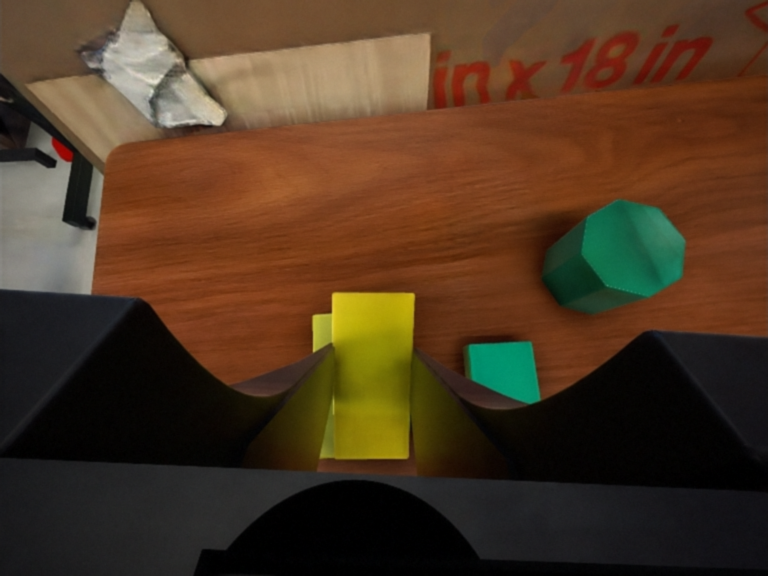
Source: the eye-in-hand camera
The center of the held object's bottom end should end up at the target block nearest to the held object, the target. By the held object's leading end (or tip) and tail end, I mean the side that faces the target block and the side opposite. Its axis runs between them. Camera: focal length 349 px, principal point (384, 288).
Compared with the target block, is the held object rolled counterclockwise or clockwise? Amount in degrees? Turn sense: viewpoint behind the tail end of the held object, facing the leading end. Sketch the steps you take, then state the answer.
Across its leading end, its midline runs from (372, 458) to (373, 306)
Matched to the target block, that would run from (376, 458) to (369, 306)
So it's rolled about 3° clockwise
Final answer: clockwise, 3°
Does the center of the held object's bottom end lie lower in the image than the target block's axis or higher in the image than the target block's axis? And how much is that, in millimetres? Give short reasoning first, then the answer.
Leading end at (372, 378), target block at (346, 381)
Gap along the axis ≈ 7.3 mm
Pushed straight on, it lands at (374, 378)
Its miss has a component of 2.8 px up in the image
Scale that way ≈ 2.4 px/mm
Offset = 2.8 / 2.4 = 1.2 mm
Final answer: higher, 1.2 mm
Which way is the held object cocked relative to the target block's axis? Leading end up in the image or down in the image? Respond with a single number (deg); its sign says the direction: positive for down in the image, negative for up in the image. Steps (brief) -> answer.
Leading end at (372, 378)
20 mm back along its center line: (373, 378)
If it were straight, that would be at (369, 379)
The difference has a component of 0.5 px up in the image
At about 2.91 px/mm, that's 0.5 / 2.91 = 0.2 mm
Its tail end leans asin(0.2 / 20) = 1° that way, so its leading end points down in the image
Final answer: 1
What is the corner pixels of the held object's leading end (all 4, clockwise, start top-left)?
(339, 306), (407, 306), (409, 458), (334, 458)
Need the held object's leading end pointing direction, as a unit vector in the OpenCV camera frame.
[-0.04, 0.25, 0.97]
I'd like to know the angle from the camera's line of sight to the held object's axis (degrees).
1°
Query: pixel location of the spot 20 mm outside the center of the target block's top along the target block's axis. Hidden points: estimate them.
(338, 382)
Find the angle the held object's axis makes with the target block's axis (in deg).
4°
